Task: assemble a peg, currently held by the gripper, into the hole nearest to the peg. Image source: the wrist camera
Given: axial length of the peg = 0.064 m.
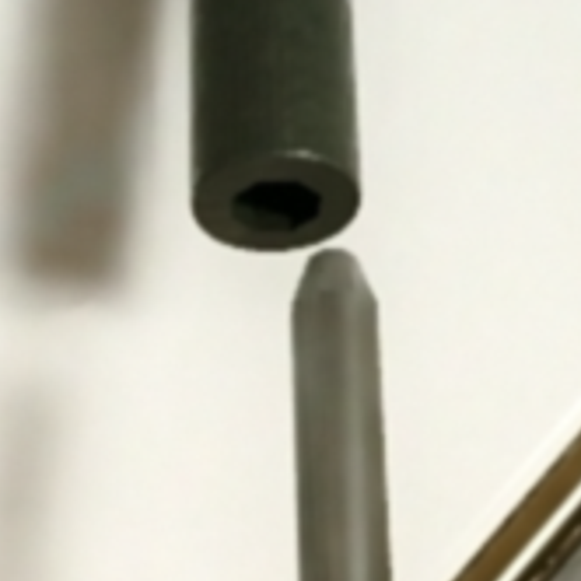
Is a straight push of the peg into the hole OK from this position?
Not yet. Shift the peg 4.6 mm left and 7.9 mm away from the camera. Then guide it straight in.
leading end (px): (331, 258)
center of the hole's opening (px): (275, 206)
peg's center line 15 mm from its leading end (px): (337, 422)
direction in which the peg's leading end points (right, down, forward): [-0.01, -0.95, 0.30]
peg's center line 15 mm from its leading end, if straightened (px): (338, 424)
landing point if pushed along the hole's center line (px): (326, 151)
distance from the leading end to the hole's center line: 9.2 mm
